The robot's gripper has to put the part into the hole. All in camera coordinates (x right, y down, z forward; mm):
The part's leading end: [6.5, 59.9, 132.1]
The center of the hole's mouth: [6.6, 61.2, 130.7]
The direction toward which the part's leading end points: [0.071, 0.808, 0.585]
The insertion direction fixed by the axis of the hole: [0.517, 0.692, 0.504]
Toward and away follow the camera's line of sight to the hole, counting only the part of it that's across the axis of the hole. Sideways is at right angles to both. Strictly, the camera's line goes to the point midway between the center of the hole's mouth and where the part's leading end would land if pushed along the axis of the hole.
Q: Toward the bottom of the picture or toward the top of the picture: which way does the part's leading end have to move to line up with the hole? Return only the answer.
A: Down
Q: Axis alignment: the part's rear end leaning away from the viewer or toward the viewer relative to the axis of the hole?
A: Toward
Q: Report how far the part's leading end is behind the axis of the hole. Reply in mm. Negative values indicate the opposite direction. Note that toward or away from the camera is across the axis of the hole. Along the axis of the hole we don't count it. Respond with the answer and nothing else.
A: 1.4
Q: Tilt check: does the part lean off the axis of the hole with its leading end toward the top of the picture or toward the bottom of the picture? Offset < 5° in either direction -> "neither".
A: Down
